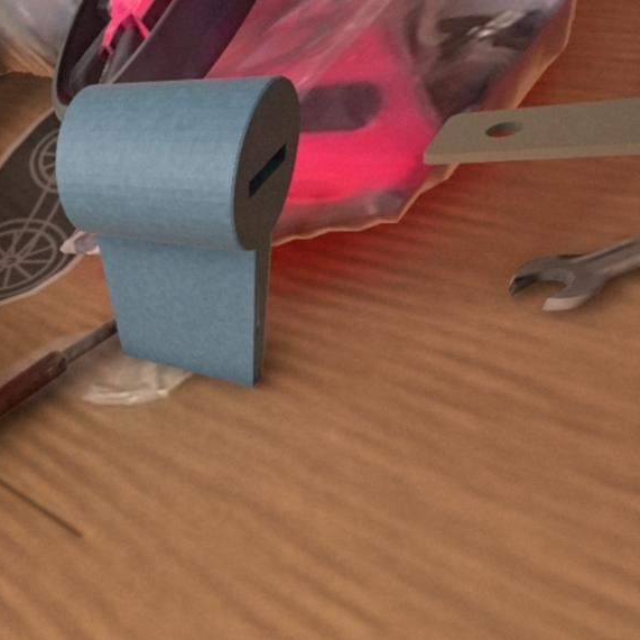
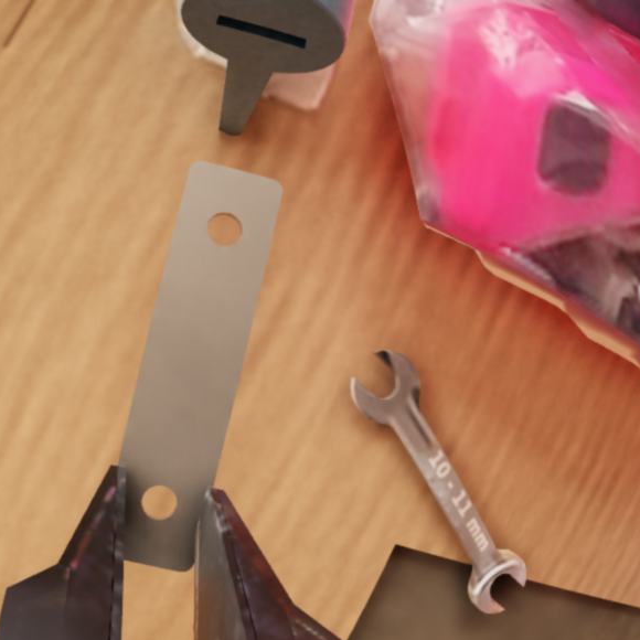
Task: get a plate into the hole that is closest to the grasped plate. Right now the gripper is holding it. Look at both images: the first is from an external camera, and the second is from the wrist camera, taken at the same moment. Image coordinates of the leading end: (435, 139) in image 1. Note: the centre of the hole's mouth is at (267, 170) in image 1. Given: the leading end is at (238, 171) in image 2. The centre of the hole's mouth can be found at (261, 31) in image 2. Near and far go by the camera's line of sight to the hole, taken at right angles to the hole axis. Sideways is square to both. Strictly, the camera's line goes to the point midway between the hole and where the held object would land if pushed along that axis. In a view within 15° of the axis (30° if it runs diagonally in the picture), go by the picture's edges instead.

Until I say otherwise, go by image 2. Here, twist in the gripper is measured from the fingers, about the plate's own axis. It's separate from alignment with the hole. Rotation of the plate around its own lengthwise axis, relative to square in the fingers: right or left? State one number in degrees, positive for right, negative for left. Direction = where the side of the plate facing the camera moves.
-6
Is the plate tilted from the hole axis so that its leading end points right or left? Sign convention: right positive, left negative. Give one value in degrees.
-1
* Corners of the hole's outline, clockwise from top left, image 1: (286, 141), (285, 159), (248, 199), (248, 182)
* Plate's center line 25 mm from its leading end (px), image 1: (601, 127)
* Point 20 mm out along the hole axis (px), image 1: (357, 173)
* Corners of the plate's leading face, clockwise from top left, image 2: (193, 158), (284, 182), (282, 185), (192, 161)
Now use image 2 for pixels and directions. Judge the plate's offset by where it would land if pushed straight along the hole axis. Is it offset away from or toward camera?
Toward
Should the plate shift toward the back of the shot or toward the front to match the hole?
Toward the back
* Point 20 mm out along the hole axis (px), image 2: (238, 114)
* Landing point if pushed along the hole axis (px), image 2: (279, 21)
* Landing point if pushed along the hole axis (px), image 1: (274, 138)
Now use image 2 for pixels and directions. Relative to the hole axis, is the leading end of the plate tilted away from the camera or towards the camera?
Away
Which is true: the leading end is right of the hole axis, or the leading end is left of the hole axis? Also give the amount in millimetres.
Right, 2.6 mm
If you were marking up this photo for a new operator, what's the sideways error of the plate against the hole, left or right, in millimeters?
Right, 2.6 mm
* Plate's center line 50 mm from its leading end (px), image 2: (169, 461)
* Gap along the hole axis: 32.9 mm
